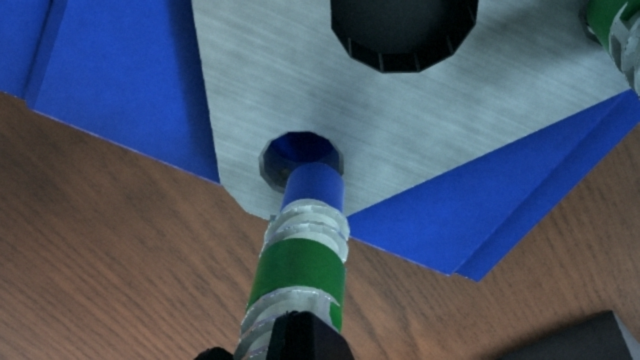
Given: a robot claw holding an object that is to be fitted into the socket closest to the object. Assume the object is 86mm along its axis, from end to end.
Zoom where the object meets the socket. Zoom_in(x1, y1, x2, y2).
zoom_in(160, 70, 440, 350)
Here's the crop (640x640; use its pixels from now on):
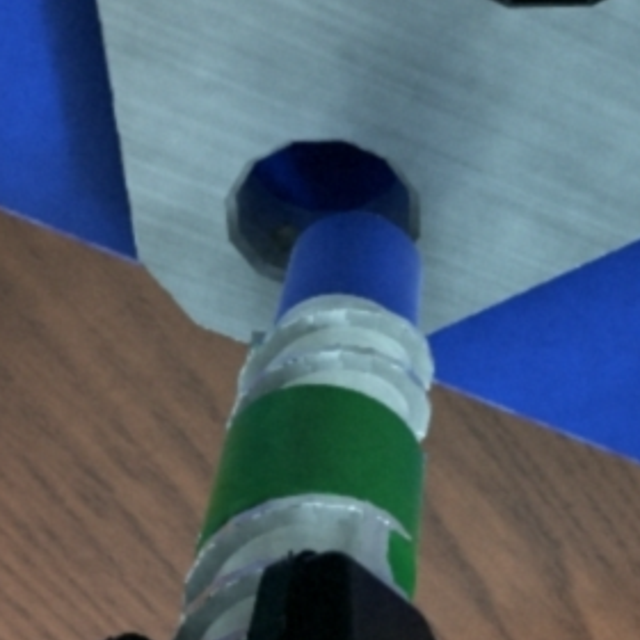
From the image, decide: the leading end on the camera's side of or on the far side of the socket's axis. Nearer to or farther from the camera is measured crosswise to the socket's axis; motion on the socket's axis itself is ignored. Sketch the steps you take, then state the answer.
Leading end at (358, 256), socket at (323, 218)
Gap along the axis ≈ 2.8 mm
Pushed straight in, it lands at (358, 242)
Its miss has a component of 23.2 px away from the camera
Scale that way ≈ 6.52 px/mm
Offset = 23.2 / 6.52 = 3.6 mm
Final answer: far side
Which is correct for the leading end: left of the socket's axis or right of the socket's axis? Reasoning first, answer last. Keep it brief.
Leading end at (358, 256), socket at (323, 218)
Gap along the axis ≈ 2.8 mm
Pushed straight in, it lands at (358, 242)
Its miss has a component of 35.9 px right
Scale that way ≈ 8.29 px/mm
Offset = 35.9 / 8.29 = 4.3 mm
Final answer: right
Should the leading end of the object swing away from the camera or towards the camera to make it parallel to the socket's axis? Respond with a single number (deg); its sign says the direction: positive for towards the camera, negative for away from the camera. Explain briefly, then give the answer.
If it were straight, the object would be seen about 39° from end-on
It's seen about 32° from end-on
Its back end leans 39 - 32 = 7° towards the camera, so its leading end points away from the camera
Final answer: 7
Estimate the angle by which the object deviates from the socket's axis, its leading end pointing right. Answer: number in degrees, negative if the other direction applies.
5
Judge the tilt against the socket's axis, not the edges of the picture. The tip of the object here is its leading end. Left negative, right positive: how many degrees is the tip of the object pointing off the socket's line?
5°
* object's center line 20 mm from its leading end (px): (341, 353)
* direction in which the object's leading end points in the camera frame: [0.08, -0.52, 0.85]
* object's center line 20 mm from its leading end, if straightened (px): (356, 371)
